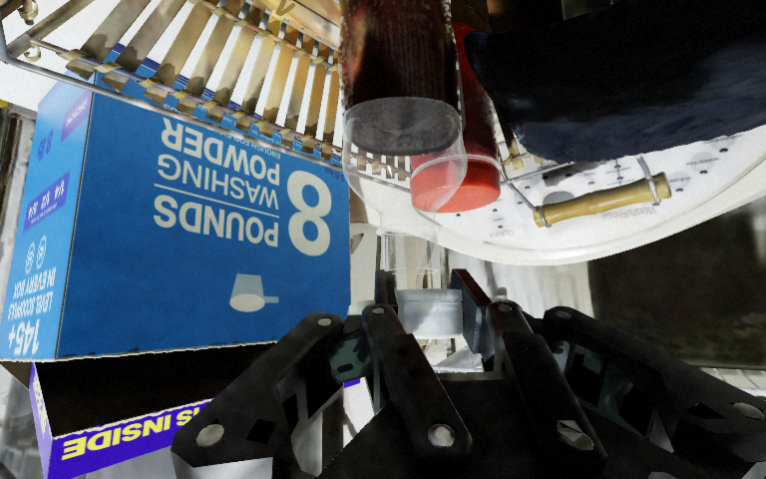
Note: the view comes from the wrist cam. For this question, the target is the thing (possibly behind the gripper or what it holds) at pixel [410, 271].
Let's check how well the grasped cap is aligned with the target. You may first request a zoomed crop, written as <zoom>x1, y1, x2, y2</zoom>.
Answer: <zoom>350, 250, 510, 410</zoom>
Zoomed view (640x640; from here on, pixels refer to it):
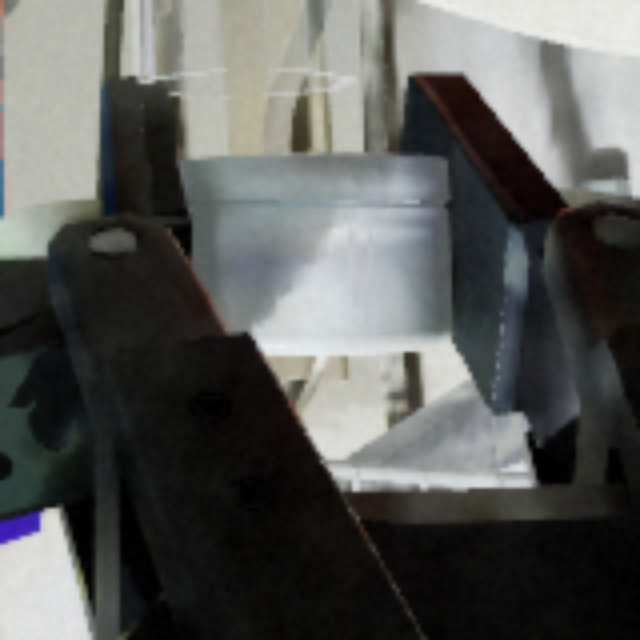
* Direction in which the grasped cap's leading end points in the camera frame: [-0.01, -0.98, 0.20]
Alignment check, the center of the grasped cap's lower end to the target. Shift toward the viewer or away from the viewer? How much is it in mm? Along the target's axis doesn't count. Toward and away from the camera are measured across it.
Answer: Can't tell exactly from this view: probably between 4.0 mm away and 20.0 mm away. A closer look or another angle would help.
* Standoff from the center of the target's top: 9.6 mm
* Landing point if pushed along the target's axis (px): [299, 74]
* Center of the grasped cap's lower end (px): [303, 161]
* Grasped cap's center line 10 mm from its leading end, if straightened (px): [307, 255]
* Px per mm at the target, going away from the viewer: 1.1
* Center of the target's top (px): [242, 84]
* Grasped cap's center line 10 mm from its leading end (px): [306, 255]
